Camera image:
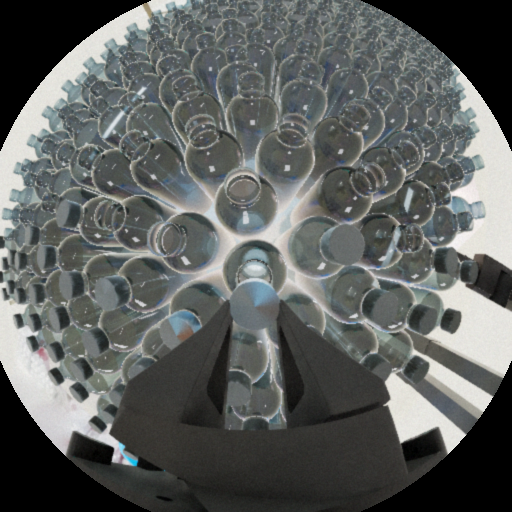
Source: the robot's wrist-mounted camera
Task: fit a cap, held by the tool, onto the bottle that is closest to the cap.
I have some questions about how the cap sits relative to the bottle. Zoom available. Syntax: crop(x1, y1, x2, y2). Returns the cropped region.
crop(180, 240, 310, 370)
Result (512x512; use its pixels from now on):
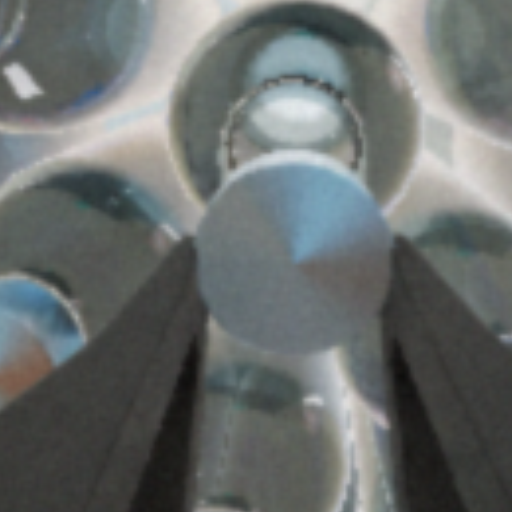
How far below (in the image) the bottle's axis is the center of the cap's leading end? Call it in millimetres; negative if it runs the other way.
11.7
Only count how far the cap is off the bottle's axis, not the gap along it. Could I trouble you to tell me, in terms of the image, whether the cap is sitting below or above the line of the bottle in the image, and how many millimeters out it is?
Below, 11.7 mm
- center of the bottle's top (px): (292, 160)
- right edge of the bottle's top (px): (368, 160)
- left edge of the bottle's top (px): (216, 159)
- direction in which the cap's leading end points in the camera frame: [-0.01, 0.01, 1.00]
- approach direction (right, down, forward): [0.00, -0.02, 1.00]
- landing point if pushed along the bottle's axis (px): (293, 230)
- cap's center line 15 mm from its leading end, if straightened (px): (292, 263)
